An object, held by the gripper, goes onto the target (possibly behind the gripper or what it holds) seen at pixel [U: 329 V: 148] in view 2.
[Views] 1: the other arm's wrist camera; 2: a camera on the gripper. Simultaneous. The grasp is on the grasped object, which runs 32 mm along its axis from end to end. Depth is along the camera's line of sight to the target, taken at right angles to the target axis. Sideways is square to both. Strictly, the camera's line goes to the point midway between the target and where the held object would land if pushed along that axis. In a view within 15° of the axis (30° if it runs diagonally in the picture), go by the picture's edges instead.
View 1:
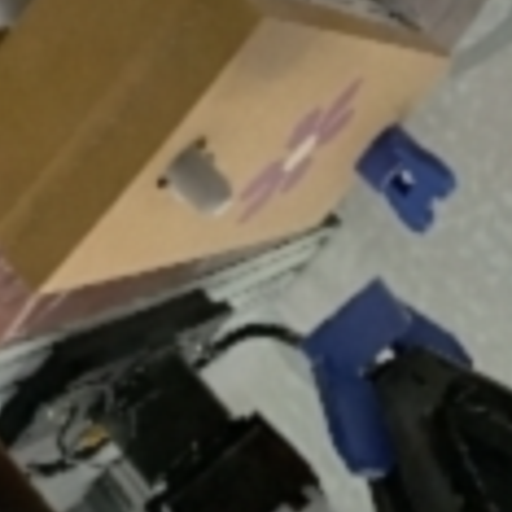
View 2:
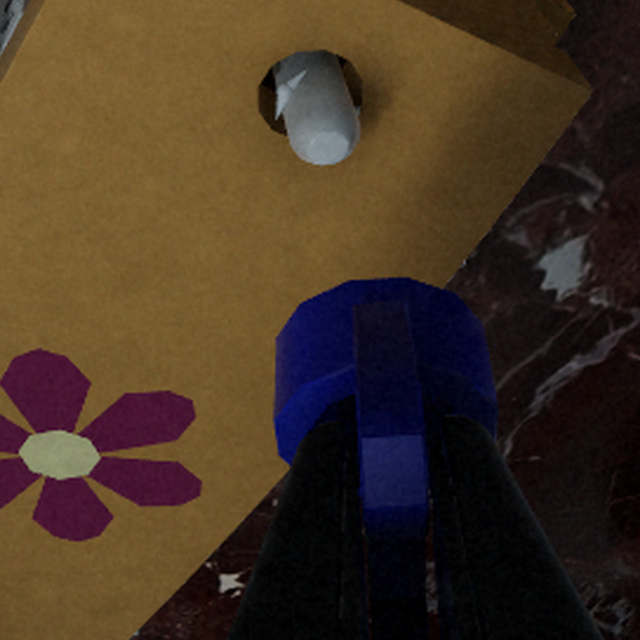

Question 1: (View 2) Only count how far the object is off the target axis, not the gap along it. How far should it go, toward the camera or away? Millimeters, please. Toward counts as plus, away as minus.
+3.7 mm
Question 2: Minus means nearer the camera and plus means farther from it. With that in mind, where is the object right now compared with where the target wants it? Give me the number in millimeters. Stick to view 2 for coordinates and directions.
+3.7 mm
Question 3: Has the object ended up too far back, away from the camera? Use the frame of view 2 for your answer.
Yes
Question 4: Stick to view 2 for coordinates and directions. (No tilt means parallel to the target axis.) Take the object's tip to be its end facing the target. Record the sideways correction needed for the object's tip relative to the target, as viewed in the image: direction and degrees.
Left, 8°
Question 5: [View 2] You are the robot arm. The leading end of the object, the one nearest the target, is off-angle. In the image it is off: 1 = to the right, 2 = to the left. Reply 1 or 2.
1
